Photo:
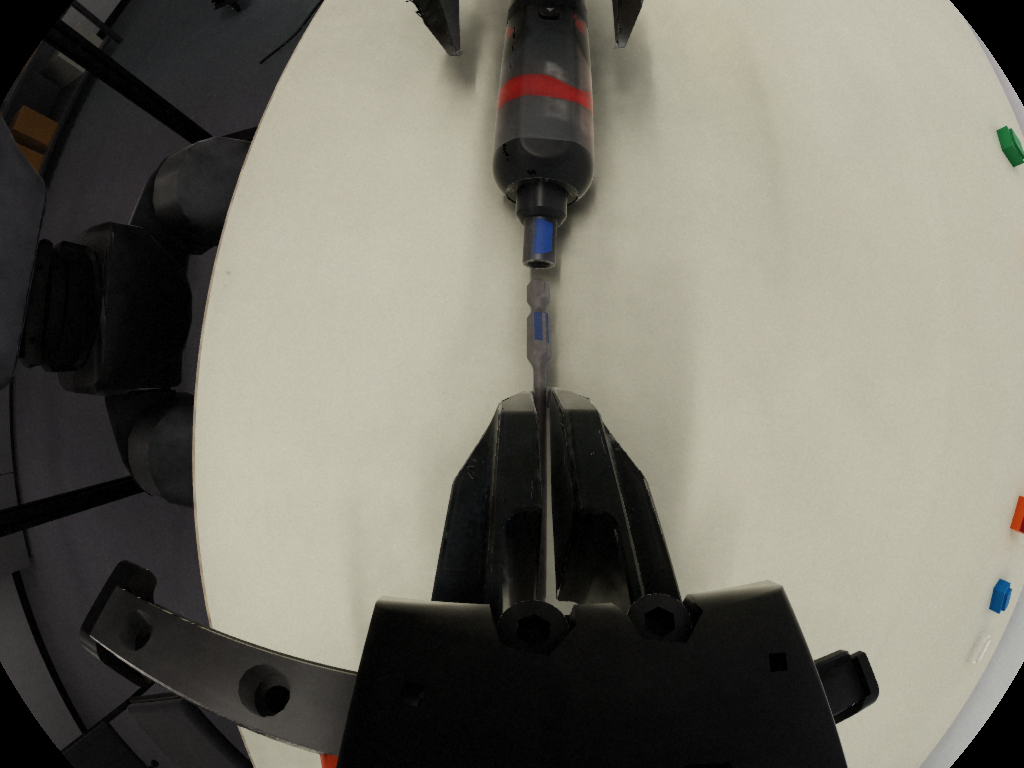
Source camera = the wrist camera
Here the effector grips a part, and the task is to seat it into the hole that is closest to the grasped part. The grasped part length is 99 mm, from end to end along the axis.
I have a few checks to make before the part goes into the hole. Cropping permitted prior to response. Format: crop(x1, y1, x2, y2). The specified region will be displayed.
crop(450, 200, 620, 370)
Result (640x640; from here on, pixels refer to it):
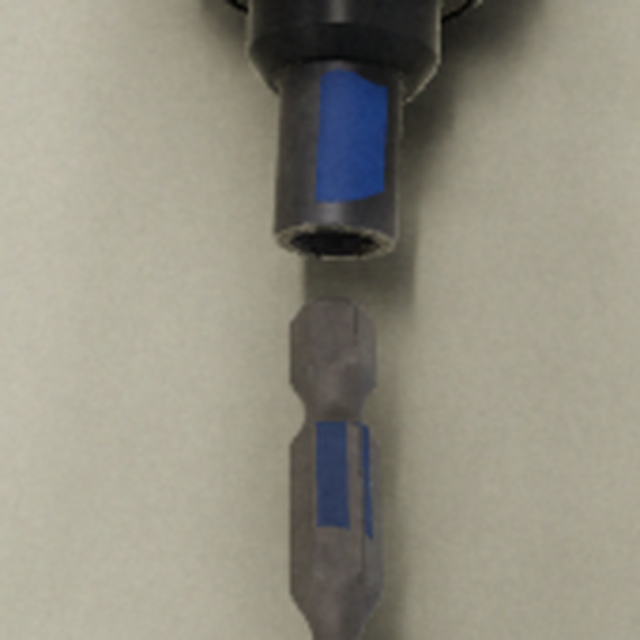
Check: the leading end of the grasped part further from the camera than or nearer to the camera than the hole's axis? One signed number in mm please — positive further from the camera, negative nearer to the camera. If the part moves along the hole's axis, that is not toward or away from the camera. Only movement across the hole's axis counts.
-0.6
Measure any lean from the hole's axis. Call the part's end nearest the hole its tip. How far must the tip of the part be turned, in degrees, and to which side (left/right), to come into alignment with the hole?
3.2 degrees, right
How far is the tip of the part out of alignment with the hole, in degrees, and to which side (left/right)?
3.2 degrees, left
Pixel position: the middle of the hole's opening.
[334, 243]
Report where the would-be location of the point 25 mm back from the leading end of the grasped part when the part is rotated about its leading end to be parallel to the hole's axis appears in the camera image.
[316, 618]
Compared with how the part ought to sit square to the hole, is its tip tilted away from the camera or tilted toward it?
Away from the camera
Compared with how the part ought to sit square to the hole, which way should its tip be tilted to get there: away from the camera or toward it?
Toward it
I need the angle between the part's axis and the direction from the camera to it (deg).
54.3°
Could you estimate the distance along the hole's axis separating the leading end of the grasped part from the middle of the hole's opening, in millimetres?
6.3 mm
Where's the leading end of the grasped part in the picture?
[331, 314]
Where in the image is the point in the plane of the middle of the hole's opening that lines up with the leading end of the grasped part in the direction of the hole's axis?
[335, 241]
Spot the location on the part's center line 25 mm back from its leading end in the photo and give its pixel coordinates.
[336, 589]
